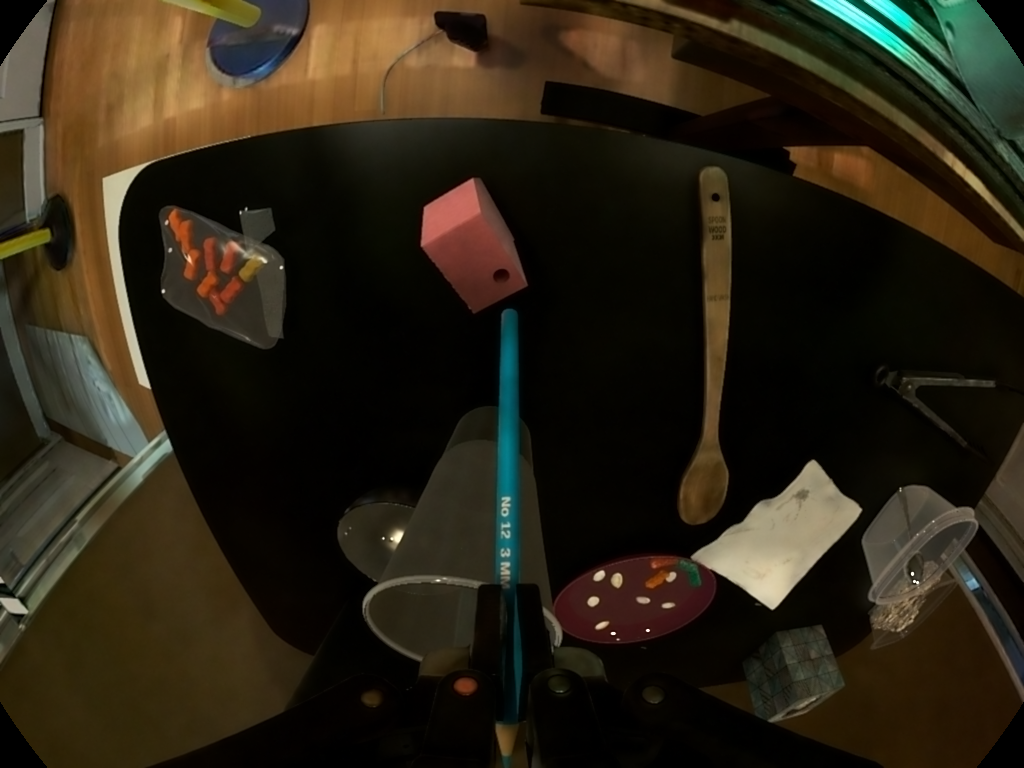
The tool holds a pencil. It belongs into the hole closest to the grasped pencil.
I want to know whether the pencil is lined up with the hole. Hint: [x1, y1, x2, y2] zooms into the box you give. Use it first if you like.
[420, 240, 550, 370]
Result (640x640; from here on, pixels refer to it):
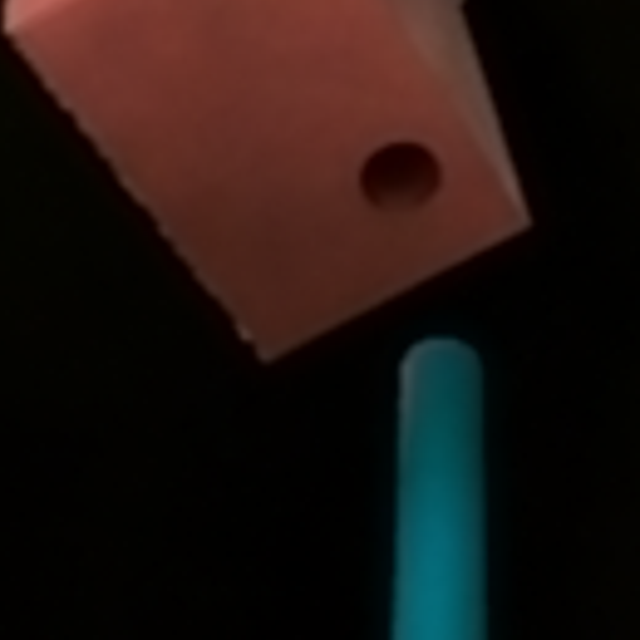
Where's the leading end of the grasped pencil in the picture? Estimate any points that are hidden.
(442, 362)
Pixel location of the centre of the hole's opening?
(400, 177)
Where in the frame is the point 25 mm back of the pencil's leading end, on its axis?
(440, 568)
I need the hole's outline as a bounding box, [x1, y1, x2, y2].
[359, 141, 442, 212]
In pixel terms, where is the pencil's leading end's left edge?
(403, 367)
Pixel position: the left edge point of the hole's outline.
(359, 187)
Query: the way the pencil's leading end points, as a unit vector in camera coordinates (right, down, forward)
[0.00, -0.80, 0.60]
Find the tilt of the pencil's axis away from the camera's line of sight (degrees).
44°
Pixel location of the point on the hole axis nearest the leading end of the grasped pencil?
(442, 348)
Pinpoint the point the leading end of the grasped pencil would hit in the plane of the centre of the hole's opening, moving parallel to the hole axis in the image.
(401, 190)
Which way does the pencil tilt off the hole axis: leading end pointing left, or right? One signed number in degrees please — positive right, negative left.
10
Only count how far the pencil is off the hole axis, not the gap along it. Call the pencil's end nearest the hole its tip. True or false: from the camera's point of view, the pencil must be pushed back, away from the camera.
False
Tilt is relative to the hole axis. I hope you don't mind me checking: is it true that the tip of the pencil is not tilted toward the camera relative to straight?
No
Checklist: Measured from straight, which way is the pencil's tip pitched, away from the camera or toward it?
The tip is pitched 5° toward the camera.
